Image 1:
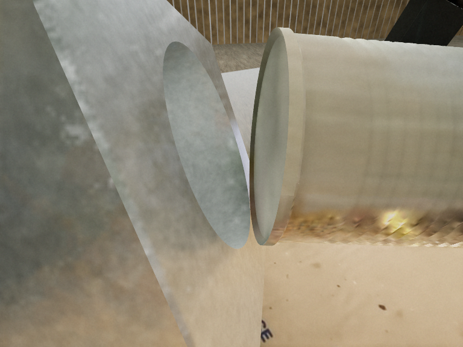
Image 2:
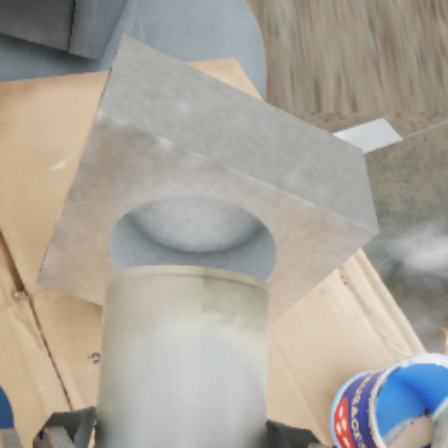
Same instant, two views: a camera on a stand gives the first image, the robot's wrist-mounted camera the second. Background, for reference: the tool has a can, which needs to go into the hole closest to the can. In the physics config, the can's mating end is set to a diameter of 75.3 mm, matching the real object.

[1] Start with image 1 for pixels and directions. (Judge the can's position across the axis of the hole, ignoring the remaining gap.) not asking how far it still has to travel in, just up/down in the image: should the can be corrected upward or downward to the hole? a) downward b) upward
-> b

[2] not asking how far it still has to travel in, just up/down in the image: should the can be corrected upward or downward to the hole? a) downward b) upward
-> b

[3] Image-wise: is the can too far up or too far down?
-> Too far down

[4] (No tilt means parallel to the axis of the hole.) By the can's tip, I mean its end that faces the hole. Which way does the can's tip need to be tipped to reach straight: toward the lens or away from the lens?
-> Away from the lens, by 14°.

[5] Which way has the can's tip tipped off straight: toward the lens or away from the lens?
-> Toward the lens, by 14°.

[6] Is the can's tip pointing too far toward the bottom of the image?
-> No

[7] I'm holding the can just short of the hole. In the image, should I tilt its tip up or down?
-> Down
